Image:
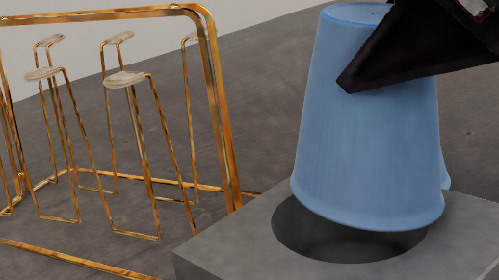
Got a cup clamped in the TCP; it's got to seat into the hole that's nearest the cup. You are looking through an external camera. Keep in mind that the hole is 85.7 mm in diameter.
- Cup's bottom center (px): x=363, y=190
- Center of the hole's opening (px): x=346, y=218
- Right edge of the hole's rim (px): x=428, y=215
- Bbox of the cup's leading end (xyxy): [289, 157, 444, 232]
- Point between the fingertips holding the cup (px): x=349, y=67
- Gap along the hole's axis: 10.0 mm
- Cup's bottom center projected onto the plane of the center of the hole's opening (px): x=366, y=206
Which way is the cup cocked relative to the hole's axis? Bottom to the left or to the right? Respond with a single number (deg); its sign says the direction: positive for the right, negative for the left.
-10
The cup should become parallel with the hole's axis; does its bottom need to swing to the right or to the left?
Right
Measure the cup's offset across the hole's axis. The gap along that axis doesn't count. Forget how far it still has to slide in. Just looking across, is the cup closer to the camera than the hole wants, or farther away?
farther away
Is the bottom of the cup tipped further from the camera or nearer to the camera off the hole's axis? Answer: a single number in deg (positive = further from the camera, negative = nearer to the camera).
1
